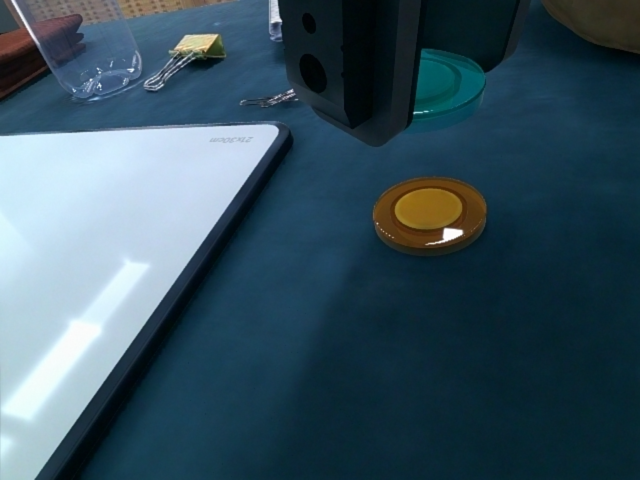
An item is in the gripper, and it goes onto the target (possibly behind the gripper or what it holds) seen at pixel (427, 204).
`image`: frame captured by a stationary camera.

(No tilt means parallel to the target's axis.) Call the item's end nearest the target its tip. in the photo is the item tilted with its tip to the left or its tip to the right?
left
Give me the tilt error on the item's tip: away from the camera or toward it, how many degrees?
Away from the camera, 4°
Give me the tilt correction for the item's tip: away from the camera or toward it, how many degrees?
Toward the camera, 4°
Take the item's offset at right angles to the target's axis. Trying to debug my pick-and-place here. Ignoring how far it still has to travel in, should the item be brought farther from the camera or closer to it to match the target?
Farther
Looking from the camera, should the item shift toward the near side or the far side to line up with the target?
Far side
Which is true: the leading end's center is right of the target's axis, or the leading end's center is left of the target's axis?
left
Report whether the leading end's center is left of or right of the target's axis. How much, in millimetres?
2.7 mm left
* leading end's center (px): (409, 101)
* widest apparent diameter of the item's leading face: 139 px
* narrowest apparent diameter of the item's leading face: 69 px
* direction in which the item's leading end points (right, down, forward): [0.12, 0.69, 0.71]
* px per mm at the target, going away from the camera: 2.2
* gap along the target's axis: 32.0 mm
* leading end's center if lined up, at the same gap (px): (422, 93)
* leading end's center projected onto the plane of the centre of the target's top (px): (417, 213)
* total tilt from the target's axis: 6 degrees
